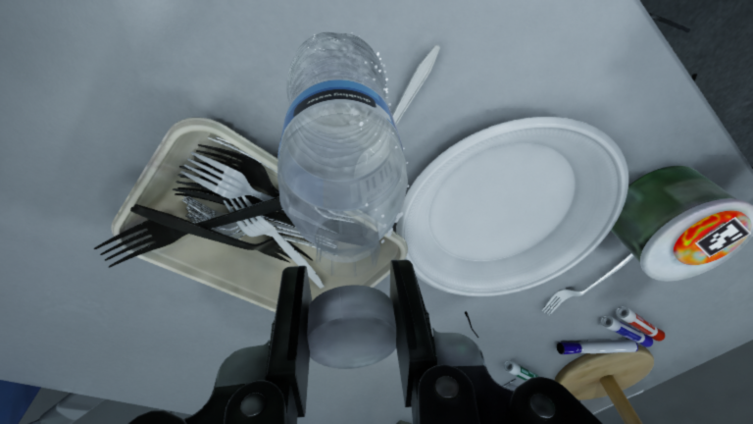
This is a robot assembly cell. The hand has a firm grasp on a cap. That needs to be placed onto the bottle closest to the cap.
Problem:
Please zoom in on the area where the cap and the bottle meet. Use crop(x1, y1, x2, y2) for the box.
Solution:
crop(250, 200, 410, 360)
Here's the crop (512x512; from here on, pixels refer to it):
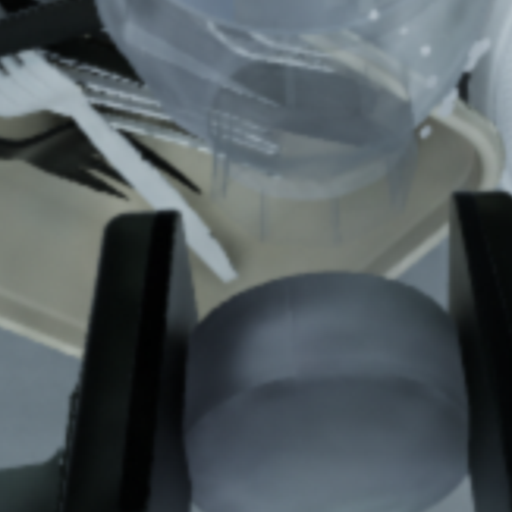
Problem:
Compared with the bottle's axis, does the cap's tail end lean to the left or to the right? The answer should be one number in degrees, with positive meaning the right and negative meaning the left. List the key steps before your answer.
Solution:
Leading end at [322, 360]
10 mm back along its center line: [327, 446]
If it were straight, that would be at [327, 446]
The difference has a component of 0.3 px to the right
At about 10.35 px/mm, that's 0.3 / 10.35 = 0.0 mm
Its tail end leans asin(0.0 / 10) = 0° that way
Answer: 0
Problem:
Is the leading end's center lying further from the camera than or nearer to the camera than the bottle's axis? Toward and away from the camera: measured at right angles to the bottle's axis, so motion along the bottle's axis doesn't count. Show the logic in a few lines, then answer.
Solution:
Leading end at [322, 360], bottle at [313, 179]
Gap along the axis ≈ 20.9 mm
Pushed straight on, it lands at [312, 211]
Its miss has a component of 31.8 px further from the camera
Scale that way ≈ 6.04 px/mm
Offset = 31.8 / 6.04 = 5.3 mm
Answer: further
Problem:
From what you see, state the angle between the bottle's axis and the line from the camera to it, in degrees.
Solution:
45
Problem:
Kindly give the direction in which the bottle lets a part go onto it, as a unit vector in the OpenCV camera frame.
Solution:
[-0.11, -0.62, 0.78]
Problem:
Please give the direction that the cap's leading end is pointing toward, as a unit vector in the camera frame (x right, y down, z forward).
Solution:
[-0.11, -0.63, 0.77]
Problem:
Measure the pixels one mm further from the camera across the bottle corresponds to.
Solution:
6.2
